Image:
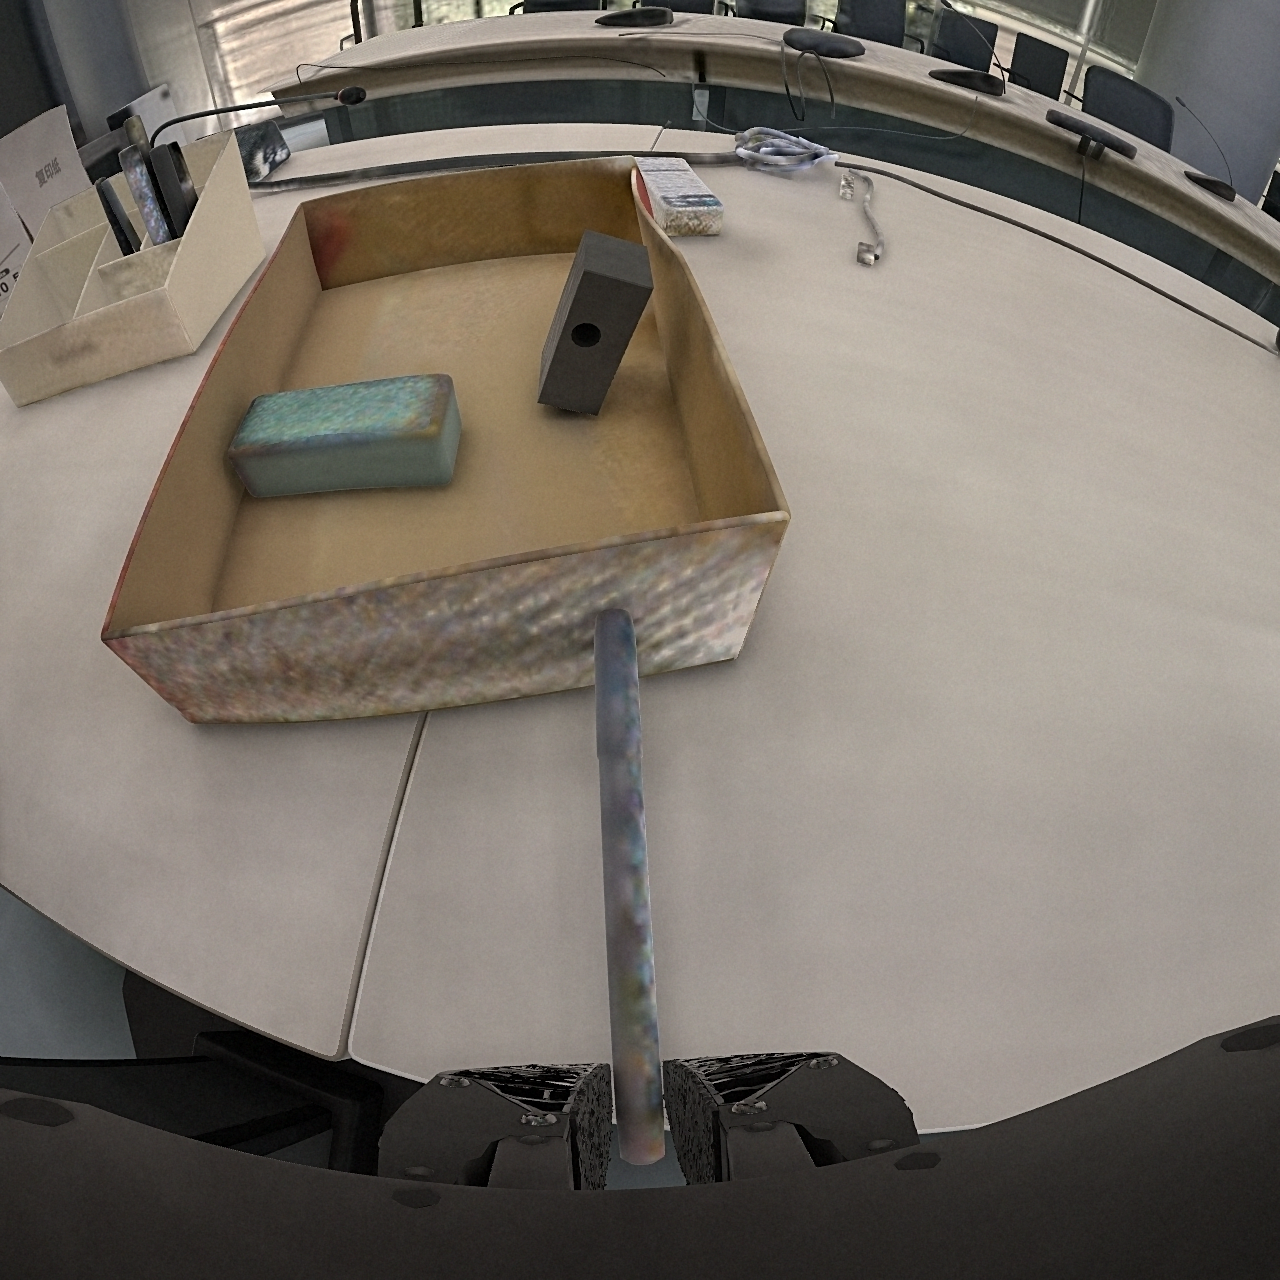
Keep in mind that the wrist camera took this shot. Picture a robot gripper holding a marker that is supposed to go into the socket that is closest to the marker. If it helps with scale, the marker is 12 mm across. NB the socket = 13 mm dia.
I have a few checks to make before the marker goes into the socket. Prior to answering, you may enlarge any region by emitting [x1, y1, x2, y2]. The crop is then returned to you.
[310, 40, 1000, 730]
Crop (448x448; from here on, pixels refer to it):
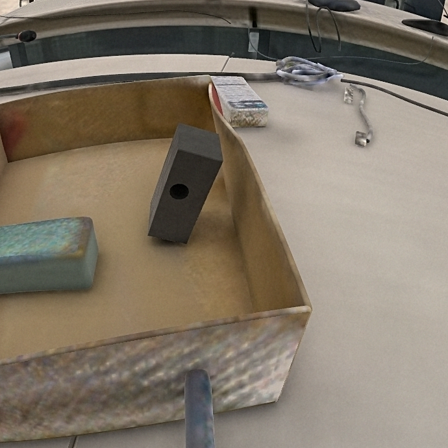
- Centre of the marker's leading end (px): (197, 373)
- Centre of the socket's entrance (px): (179, 191)
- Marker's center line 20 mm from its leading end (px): (198, 413)
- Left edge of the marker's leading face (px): (185, 374)
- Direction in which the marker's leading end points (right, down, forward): [-0.06, -0.86, 0.51]
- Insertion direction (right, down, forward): [-0.06, -0.86, 0.50]
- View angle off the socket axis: 33°
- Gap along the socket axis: 140.1 mm
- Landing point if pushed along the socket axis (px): (190, 196)

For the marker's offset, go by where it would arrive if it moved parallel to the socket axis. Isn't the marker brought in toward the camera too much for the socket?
No
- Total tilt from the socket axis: 0°
